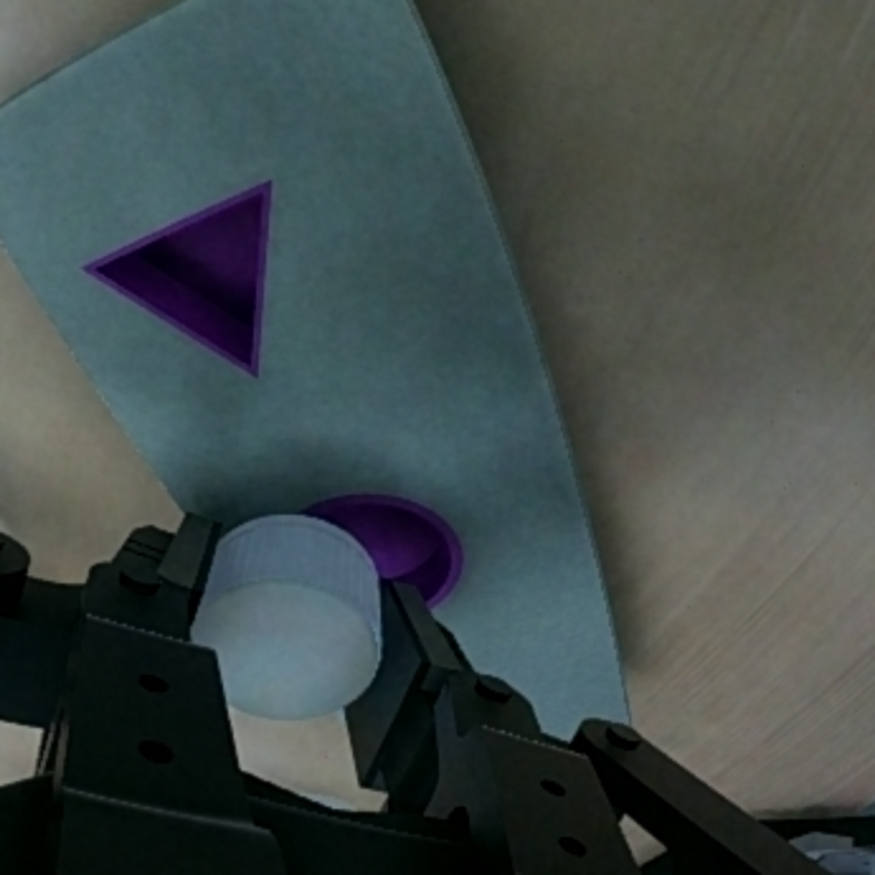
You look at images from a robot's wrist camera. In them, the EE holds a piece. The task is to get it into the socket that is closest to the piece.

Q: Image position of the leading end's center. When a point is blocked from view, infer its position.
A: (290, 590)
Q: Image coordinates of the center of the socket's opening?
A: (365, 566)
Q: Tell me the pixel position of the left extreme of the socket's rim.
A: (278, 563)
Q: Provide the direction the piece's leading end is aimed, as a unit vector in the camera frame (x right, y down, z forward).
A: [0.08, -0.32, 0.94]
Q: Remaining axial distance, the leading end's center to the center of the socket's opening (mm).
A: 11 mm
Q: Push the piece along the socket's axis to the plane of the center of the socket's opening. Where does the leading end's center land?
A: (294, 547)
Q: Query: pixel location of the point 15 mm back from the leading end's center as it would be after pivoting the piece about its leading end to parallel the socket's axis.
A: (282, 660)
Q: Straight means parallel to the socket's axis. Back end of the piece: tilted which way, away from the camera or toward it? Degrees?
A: Toward the camera, 14°
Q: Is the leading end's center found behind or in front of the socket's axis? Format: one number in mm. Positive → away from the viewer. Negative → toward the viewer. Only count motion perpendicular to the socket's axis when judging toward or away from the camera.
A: -4
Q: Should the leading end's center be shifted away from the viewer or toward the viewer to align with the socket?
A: away
